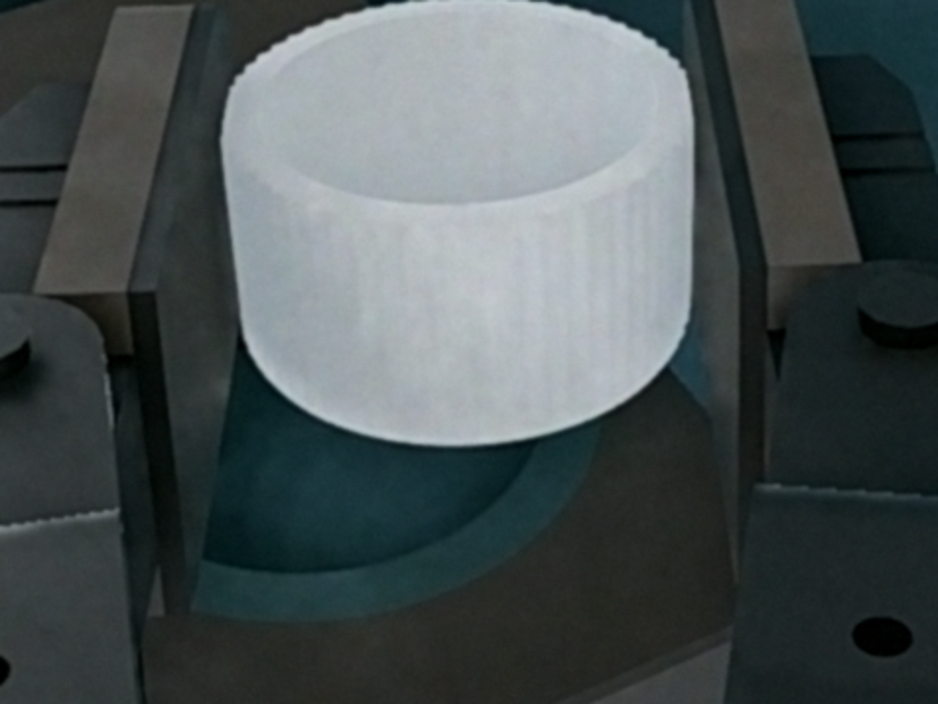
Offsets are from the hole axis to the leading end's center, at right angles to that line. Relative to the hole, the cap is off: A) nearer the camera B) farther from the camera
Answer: A

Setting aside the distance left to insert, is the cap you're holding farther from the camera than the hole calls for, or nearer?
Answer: Nearer

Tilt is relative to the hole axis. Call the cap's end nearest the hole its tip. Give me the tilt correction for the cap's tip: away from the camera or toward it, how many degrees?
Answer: Away from the camera, 10°

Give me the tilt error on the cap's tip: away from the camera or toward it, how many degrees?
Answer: Toward the camera, 10°

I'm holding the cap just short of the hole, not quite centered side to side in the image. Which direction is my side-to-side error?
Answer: Rightward.

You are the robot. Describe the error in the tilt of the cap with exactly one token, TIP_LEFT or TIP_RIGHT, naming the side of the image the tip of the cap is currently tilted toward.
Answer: TIP_RIGHT
